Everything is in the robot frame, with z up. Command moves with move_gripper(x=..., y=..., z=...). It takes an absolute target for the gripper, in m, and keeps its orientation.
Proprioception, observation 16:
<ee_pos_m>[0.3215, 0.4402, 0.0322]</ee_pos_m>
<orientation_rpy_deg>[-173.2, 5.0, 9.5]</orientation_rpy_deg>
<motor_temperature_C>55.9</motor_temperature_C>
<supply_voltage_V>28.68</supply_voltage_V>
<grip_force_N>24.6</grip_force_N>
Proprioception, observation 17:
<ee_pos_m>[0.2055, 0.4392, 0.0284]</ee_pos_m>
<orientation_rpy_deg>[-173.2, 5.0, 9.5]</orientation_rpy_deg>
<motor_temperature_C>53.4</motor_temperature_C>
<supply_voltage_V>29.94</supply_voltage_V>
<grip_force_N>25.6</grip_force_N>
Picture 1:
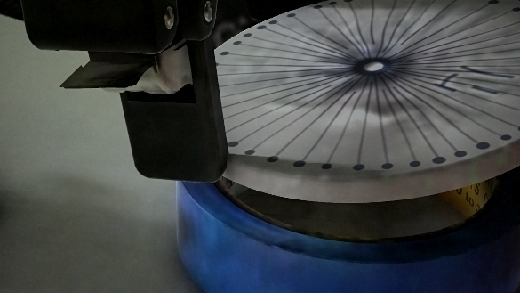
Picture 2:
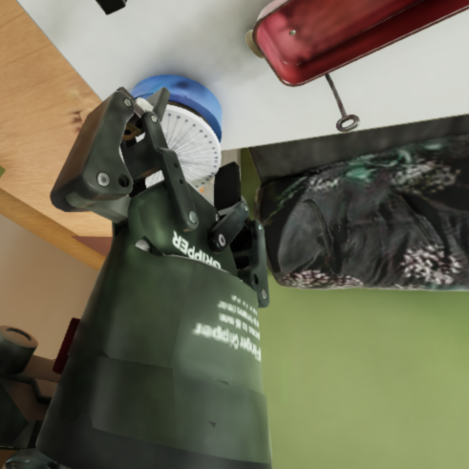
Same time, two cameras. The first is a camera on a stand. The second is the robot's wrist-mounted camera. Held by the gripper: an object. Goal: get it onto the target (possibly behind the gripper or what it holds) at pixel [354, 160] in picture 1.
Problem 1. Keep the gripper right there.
move_gripper(x=0.2055, y=0.4392, z=0.0284)

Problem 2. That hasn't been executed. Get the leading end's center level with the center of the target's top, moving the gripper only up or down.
move_gripper(x=0.2055, y=0.4392, z=0.0087)

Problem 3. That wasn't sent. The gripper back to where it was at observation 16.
move_gripper(x=0.3215, y=0.4402, z=0.0322)
